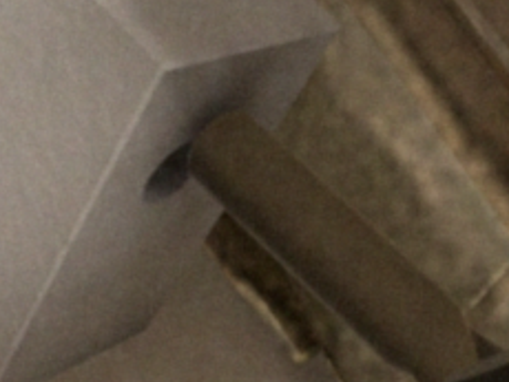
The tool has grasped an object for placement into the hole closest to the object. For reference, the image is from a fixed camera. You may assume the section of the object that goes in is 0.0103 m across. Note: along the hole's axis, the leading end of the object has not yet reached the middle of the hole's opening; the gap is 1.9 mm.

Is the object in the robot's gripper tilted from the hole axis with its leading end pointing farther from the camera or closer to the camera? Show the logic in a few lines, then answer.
If it were straight, the object would be seen about 70° from end-on
It's seen about 63° from end-on
Its back end leans 70 - 63 = 7° closer to the camera, so its leading end points farther from the camera
So: Farther
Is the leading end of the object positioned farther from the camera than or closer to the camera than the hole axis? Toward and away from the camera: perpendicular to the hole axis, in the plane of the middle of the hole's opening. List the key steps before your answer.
Leading end at [216, 141], hole at [176, 171]
Gap along the axis ≈ 1.9 mm
Pushed straight in, it lands at [205, 131]
Its miss has a component of 7.6 px closer to the camera
Scale that way ≈ 2.97 px/mm
Offset = 7.6 / 2.97 = 2.6 mm
So: Closer
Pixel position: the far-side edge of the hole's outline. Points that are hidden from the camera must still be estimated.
[187, 181]
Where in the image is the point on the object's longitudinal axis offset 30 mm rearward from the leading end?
[393, 307]
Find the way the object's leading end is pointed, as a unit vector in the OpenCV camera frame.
[-0.67, -0.67, 0.32]
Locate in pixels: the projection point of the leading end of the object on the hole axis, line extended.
[186, 181]
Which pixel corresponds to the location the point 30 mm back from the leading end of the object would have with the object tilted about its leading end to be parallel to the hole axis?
[390, 319]
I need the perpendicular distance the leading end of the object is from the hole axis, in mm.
6.5 mm
